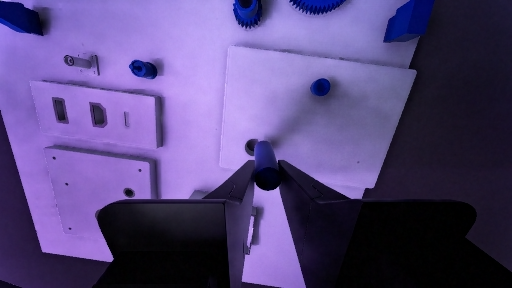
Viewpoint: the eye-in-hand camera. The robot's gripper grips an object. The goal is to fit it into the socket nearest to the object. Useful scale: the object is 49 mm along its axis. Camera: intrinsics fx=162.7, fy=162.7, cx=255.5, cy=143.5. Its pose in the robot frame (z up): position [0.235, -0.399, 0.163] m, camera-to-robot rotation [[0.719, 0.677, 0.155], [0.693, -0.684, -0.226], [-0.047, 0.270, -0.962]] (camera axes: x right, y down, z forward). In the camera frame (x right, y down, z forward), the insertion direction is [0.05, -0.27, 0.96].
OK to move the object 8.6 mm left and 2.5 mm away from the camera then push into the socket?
No. Tilt the object's rear end 3.5° left and 3.2° toward the camera, pivoting on its leading end. Then make that move, and slide it straight in.

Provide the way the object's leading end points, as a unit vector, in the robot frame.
[-0.08, 0.01, -1.00]

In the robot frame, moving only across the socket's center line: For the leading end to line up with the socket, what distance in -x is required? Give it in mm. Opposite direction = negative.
5.2

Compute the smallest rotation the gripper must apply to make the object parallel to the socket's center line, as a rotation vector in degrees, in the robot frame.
[0, -5, 0]

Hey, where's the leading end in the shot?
(263, 148)

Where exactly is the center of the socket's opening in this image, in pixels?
(253, 147)

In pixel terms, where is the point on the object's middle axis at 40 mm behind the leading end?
(266, 171)

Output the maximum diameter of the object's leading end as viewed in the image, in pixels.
18 px

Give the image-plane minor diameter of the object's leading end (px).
17 px

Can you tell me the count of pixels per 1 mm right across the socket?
1.1

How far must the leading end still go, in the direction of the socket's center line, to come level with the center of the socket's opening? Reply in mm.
Can't tell exactly at this size: roughly 2 to 18 mm. A closer look would settle it.

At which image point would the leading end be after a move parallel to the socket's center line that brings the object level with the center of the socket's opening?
(263, 146)

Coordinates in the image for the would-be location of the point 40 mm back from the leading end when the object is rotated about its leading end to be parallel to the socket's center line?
(263, 168)

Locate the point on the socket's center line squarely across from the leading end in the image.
(253, 150)

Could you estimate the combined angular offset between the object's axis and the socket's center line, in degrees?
4.8°
